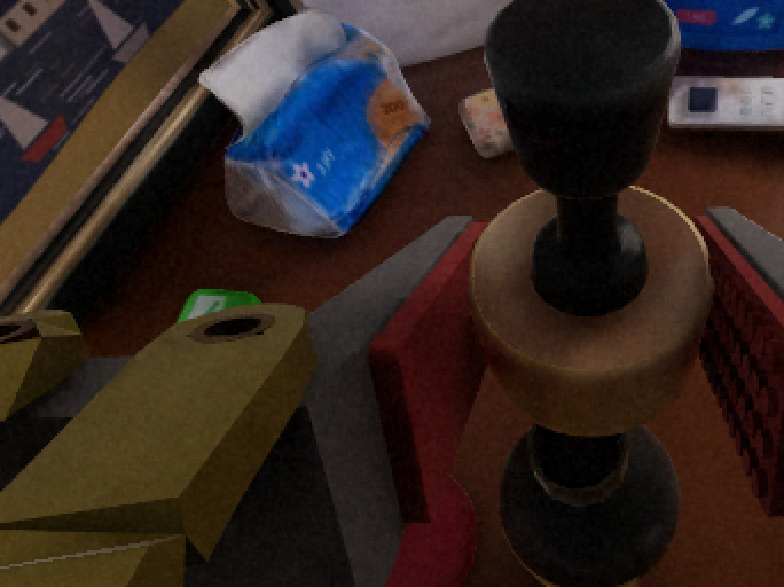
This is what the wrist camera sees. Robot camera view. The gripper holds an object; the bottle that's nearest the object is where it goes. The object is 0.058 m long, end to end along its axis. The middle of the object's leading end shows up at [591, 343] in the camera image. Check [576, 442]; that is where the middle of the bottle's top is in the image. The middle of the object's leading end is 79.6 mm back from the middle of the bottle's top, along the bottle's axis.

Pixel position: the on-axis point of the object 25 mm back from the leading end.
[588, 254]

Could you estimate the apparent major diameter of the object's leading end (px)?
206

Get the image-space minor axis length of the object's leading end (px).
177

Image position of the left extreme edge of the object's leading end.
[488, 358]

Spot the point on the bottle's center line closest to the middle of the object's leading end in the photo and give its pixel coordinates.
[547, 308]

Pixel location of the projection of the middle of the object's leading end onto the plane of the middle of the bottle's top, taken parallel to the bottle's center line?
[603, 467]

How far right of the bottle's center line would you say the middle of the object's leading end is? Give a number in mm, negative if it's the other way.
7.0

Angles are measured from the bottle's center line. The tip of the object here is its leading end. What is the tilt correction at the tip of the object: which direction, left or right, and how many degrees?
Right, 2°

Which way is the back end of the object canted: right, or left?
It's canted right.

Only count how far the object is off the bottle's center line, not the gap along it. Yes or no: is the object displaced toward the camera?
Yes

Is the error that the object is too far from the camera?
No

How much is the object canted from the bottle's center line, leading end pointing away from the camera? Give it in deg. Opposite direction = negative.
-2

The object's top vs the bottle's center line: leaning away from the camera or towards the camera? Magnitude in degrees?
2° away
